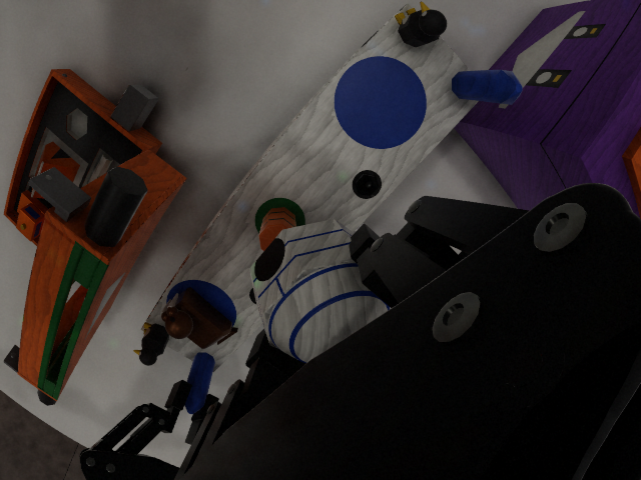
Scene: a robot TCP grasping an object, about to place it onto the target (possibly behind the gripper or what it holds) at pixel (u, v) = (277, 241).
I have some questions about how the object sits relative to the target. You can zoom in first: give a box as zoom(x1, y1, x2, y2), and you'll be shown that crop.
zoom(230, 170, 460, 400)
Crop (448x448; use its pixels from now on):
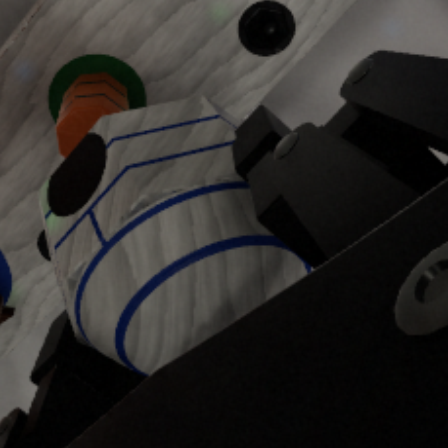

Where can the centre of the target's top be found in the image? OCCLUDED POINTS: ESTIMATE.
(92, 139)

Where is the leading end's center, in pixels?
(156, 200)

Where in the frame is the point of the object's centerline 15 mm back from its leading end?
(189, 262)

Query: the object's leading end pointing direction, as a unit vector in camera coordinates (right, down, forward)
[-0.35, -0.55, 0.76]

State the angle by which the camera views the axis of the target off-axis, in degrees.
26

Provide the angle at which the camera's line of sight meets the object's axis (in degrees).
45

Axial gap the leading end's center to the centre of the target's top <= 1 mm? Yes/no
no

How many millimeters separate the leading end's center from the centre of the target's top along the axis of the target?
31.4 mm

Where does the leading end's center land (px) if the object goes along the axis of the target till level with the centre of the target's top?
(151, 122)

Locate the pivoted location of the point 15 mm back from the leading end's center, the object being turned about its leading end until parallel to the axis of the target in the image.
(160, 254)

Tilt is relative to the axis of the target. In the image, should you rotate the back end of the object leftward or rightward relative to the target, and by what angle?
Leftward, 18°

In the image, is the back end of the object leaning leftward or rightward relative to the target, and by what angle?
Rightward, 18°

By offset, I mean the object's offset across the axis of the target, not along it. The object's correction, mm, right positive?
-12.3 mm

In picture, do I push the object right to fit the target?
No

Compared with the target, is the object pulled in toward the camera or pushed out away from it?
Pulled in

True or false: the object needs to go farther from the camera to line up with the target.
True

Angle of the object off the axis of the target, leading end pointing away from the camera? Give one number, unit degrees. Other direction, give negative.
-9

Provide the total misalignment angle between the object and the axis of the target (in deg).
20
